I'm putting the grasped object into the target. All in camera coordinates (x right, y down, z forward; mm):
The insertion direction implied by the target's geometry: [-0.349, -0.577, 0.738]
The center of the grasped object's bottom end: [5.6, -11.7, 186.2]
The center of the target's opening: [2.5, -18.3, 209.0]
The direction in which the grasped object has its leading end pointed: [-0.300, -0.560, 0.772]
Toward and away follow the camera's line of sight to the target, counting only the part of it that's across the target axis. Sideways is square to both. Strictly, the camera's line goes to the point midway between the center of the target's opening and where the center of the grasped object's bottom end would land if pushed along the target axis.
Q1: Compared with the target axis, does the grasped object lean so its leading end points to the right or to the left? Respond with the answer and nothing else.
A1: Right
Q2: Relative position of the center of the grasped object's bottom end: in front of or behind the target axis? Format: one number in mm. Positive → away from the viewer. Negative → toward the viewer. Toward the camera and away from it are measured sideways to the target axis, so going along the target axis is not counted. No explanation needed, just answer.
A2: -10.1
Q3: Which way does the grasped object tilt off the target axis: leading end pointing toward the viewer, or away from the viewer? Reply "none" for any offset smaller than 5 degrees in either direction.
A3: none
